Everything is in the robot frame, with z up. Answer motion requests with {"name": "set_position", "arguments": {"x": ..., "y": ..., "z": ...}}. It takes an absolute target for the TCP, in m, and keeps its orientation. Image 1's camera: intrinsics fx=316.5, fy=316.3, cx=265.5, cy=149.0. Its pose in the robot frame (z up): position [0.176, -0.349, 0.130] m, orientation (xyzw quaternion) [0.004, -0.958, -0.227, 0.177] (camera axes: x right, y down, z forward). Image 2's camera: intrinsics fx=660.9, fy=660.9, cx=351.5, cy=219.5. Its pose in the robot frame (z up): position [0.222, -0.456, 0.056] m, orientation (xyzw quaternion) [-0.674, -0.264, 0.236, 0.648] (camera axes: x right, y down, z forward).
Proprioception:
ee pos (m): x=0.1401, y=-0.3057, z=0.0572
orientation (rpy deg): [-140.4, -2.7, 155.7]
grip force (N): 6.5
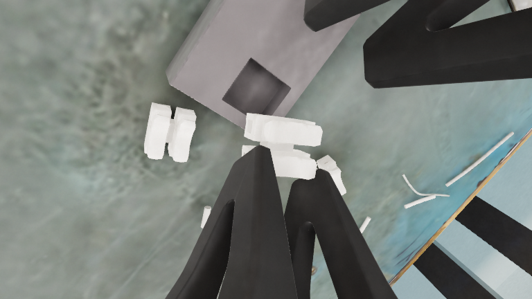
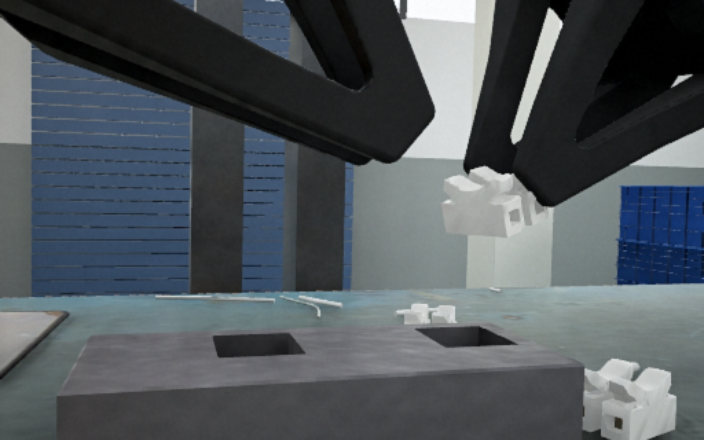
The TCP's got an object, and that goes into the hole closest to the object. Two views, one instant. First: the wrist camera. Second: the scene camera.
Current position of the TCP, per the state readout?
x=0.1401, y=-0.3057, z=0.0572
